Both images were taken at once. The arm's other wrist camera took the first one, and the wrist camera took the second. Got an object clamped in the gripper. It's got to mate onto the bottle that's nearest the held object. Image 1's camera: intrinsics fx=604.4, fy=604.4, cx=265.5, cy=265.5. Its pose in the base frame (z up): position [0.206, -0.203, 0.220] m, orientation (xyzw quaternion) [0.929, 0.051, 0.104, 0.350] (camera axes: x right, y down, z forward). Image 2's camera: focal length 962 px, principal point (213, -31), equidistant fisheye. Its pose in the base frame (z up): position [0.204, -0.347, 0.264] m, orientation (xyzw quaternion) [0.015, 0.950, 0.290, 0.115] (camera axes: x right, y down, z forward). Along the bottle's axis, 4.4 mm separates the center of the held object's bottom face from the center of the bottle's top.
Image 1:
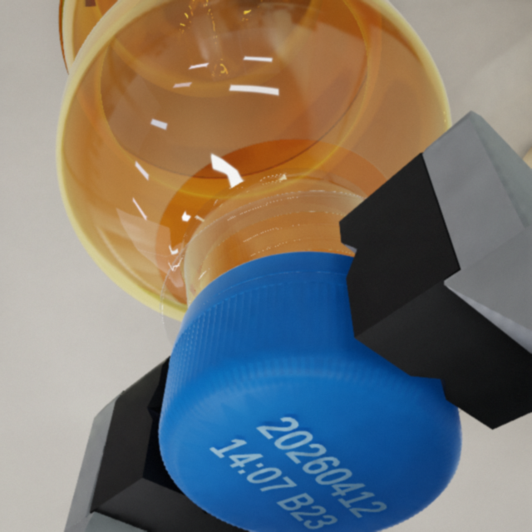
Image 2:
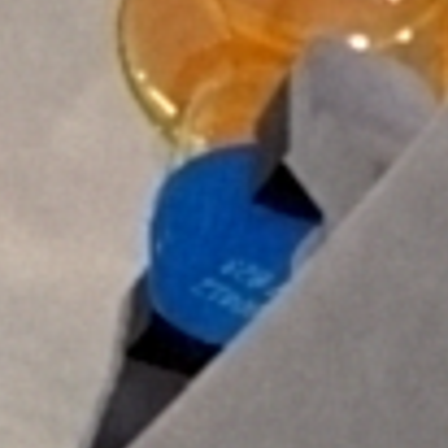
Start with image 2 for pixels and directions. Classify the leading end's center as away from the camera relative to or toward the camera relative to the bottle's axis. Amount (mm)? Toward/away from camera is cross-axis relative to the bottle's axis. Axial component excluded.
Away, 0.1 mm
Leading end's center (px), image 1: (307, 352)
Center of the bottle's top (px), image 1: (302, 324)
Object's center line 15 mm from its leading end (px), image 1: (307, 476)
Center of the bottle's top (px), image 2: (258, 186)
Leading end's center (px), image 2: (255, 210)
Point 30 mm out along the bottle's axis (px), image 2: (212, 368)
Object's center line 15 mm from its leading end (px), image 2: (260, 301)
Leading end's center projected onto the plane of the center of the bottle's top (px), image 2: (260, 187)
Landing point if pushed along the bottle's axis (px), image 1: (299, 322)
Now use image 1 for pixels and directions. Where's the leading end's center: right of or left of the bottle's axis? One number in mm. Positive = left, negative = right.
0.2
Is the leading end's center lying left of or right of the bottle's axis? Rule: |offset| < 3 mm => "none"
none
